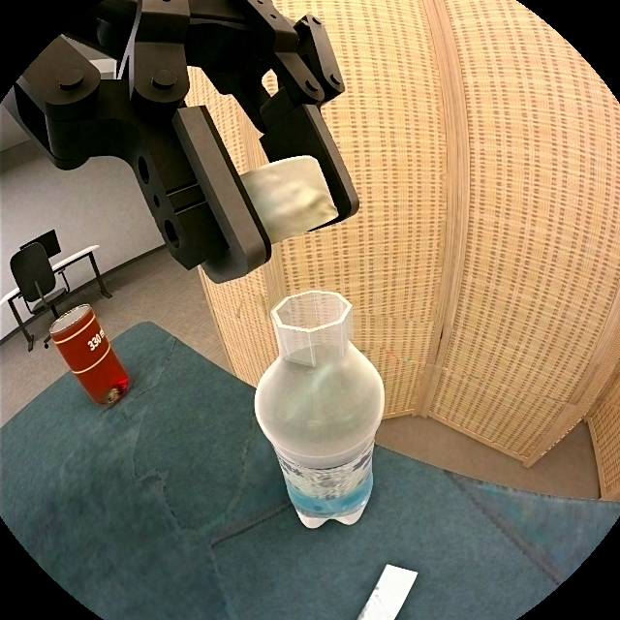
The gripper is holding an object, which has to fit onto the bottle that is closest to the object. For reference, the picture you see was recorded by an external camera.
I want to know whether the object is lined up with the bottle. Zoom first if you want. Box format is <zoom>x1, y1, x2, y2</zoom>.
<zoom>130, 90, 420, 380</zoom>
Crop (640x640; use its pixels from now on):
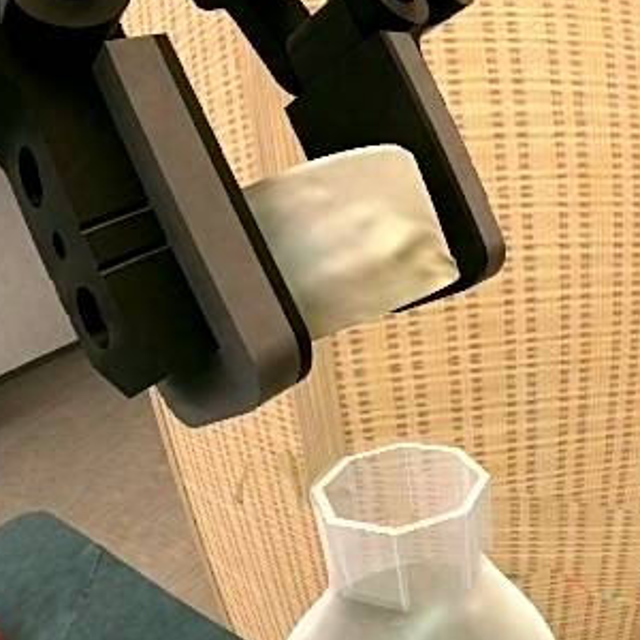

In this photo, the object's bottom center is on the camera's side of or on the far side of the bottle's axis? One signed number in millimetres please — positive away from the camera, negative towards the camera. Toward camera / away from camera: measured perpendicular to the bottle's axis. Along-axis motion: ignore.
-2

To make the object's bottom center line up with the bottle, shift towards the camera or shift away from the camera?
Away

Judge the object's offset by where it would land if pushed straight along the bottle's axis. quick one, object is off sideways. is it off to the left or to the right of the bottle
to the left

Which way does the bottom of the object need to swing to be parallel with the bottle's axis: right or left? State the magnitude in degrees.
12 deg left

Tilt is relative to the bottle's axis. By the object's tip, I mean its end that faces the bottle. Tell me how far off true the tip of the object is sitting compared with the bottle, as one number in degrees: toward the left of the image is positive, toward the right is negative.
-12°

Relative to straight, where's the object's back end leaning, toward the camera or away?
It's leaning away from the camera.

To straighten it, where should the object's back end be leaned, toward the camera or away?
It should be leaned toward the camera.
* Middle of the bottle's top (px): [399, 482]
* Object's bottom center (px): [338, 316]
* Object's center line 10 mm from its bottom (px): [309, 241]
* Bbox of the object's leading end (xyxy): [220, 273, 459, 368]
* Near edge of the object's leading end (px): [331, 334]
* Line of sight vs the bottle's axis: 60 deg
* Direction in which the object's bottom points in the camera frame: [0.33, 0.86, 0.40]

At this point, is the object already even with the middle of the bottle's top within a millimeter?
No
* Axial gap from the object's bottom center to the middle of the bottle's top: 26 mm
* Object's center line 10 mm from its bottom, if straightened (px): [326, 237]
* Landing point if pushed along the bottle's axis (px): [366, 493]
